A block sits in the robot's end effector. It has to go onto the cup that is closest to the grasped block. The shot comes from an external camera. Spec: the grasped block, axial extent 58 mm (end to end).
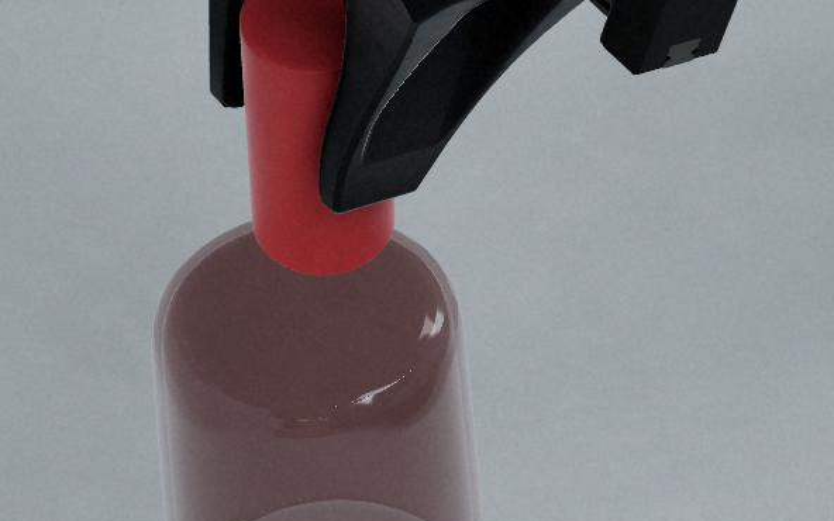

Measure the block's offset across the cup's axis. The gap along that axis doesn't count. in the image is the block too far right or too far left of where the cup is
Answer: too far right
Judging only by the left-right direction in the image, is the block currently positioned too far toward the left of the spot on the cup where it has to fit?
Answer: No
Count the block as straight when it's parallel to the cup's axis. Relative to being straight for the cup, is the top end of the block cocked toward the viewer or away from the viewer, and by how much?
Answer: Toward the viewer, 7.1°
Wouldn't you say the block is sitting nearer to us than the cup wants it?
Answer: No
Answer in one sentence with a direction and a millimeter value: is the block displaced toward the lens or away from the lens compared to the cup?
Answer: It is displaced 19.2 mm away from the lens.
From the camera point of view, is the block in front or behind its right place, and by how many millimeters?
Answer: Behind, 19.2 mm
